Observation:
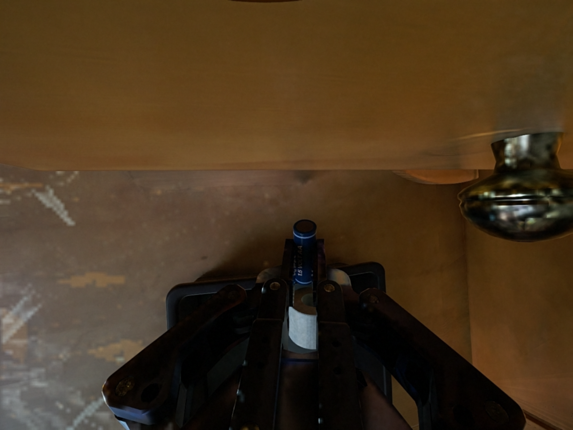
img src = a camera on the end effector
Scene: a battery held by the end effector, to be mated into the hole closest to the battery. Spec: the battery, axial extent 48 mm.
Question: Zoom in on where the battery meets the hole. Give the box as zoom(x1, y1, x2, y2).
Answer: zoom(240, 200, 390, 350)
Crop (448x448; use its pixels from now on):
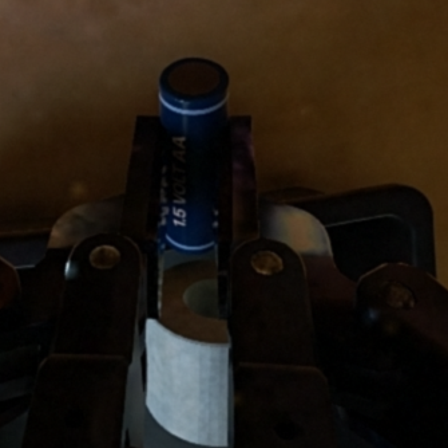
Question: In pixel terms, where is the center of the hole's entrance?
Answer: [214, 298]
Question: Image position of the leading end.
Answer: [192, 234]
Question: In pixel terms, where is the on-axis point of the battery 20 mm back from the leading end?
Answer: [192, 174]
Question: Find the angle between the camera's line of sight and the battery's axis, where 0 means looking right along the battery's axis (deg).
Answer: 40
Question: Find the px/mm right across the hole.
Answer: 4.1
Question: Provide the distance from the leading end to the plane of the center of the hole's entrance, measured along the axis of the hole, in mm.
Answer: 17.2
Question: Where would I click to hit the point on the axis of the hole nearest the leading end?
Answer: [216, 235]
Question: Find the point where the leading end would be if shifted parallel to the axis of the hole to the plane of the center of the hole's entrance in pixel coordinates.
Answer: [191, 296]
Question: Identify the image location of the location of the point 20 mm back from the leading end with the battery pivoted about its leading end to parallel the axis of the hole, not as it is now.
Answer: [193, 157]
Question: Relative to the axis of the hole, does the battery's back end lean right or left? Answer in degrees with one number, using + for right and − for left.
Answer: -1
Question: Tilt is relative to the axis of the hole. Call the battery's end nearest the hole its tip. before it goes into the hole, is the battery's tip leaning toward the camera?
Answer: no
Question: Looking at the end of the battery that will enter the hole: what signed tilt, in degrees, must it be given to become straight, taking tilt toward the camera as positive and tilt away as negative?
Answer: 20°
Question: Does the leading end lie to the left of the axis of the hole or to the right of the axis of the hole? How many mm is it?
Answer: 5.7 mm left
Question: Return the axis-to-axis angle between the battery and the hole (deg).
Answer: 20
